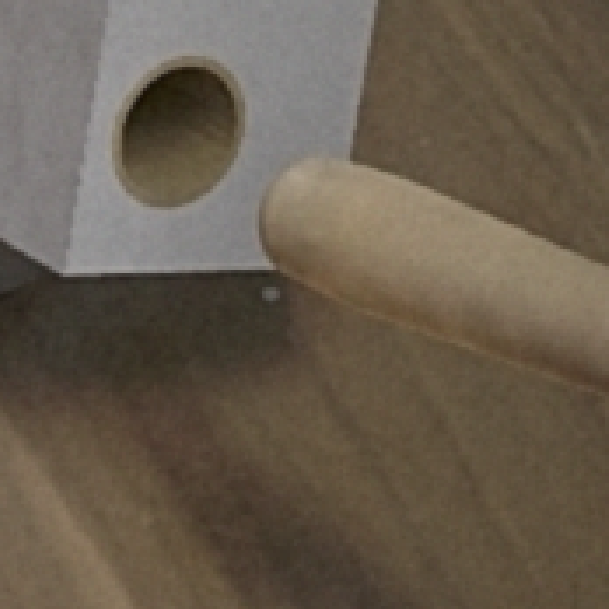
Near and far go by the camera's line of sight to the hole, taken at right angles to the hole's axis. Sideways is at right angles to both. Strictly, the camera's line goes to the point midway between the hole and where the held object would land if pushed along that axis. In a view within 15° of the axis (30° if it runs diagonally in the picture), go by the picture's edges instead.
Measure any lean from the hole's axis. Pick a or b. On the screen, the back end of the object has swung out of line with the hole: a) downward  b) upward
b
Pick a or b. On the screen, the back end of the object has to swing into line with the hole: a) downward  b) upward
a
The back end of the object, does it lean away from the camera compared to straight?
Yes
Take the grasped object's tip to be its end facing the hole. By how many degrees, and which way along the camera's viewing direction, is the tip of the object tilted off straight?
5° toward the camera
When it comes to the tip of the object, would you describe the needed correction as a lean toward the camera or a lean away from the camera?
Away
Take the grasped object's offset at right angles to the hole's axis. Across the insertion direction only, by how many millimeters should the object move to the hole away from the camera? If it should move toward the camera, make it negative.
+4.7 mm
